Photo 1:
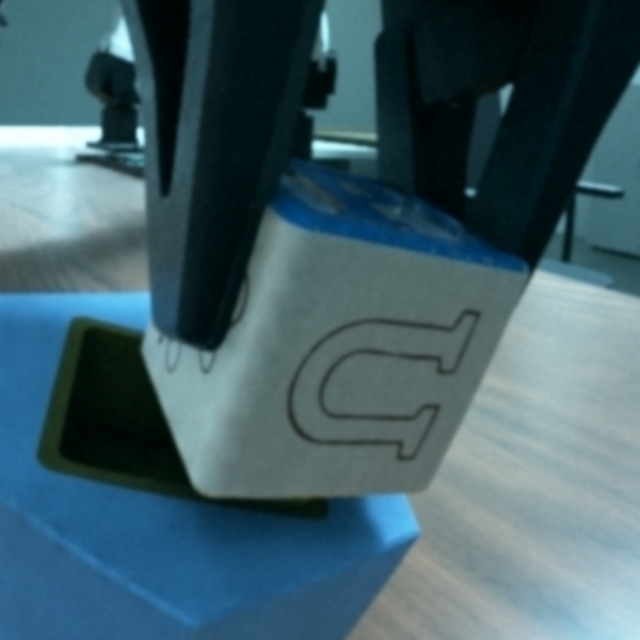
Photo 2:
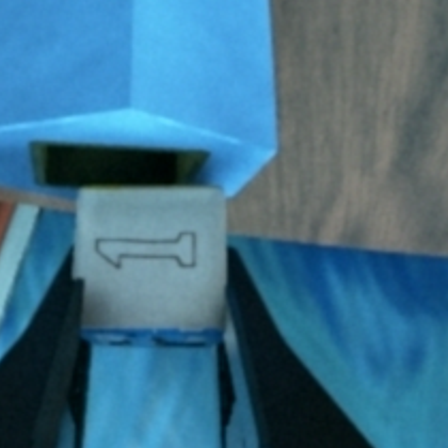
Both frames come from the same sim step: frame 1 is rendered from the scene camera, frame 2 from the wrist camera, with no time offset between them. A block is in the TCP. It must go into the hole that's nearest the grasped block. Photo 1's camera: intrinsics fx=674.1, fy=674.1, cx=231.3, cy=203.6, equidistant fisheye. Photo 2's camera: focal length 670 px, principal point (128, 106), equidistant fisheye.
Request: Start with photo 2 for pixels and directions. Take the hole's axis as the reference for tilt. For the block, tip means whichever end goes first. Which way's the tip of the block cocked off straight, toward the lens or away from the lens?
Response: Away
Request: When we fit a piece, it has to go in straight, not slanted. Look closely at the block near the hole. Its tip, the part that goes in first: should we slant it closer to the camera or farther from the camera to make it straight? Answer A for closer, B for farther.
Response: A
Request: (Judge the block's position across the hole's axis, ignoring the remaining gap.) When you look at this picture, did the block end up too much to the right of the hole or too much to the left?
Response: right
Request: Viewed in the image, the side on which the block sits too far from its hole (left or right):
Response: Right
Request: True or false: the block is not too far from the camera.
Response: False
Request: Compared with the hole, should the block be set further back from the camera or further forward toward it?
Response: Further forward
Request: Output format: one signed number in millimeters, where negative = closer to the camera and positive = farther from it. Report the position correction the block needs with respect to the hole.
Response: -8
